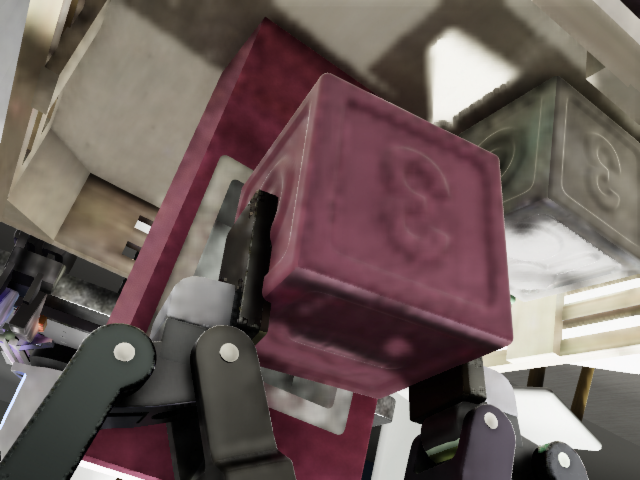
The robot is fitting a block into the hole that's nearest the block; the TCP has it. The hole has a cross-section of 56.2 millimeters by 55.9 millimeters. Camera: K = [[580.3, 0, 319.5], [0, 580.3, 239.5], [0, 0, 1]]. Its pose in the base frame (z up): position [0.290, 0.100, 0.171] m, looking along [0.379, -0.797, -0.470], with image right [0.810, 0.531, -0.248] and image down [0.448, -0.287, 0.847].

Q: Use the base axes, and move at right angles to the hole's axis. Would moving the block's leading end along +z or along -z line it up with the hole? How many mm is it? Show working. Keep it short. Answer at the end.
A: Move down in the image ≈ -2.8 mm, along [0.71, 0.00, 0.71]
Move farther from the camera ≈ -0.5 mm, along [0.71, 0.00, -0.71]
z: -2.8 × 0.71 + -0.5 × -0.71 = -1.6 mm
Answer: -z, 1.6 mm
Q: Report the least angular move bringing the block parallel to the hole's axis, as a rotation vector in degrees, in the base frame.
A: [7, 0, -6]
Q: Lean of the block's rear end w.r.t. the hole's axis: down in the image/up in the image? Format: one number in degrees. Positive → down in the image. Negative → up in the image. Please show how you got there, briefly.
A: Leading end at [307, 291]
50 mm back along its center line: [405, 211]
If it were straight, that would be at [420, 243]
The difference has a component of 35.3 px up in the image
At about 4.38 px/mm, that's 35.3 / 4.38 = 8.1 mm
Its rear end leans asin(8.1 / 50) = 9° that way, so its leading end points down in the image
Answer: -9
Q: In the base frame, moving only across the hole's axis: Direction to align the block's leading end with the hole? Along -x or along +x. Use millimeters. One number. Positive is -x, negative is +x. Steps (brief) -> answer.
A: Move down in the image ≈ -2.8 mm, along [0.71, 0.00, 0.71]
Move farther from the camera ≈ -0.5 mm, along [0.71, 0.00, -0.71]
x: -2.8 × 0.71 + -0.5 × 0.71 = -2.3 mm
Answer: 2.3
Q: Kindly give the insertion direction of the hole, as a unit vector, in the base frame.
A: [0.00, -1.00, 0.00]
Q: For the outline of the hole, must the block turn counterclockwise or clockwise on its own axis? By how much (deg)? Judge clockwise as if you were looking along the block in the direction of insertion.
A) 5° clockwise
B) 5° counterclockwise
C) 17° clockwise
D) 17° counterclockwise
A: A
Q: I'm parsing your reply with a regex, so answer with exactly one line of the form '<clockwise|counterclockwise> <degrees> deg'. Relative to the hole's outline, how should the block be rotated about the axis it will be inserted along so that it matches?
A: clockwise 5 deg
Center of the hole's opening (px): [281, 292]
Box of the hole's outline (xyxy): [166, 177, 369, 410]
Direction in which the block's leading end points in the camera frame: [-0.47, 0.43, 0.77]
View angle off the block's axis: 35°
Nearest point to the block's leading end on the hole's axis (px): [302, 282]
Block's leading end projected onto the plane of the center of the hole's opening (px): [286, 300]
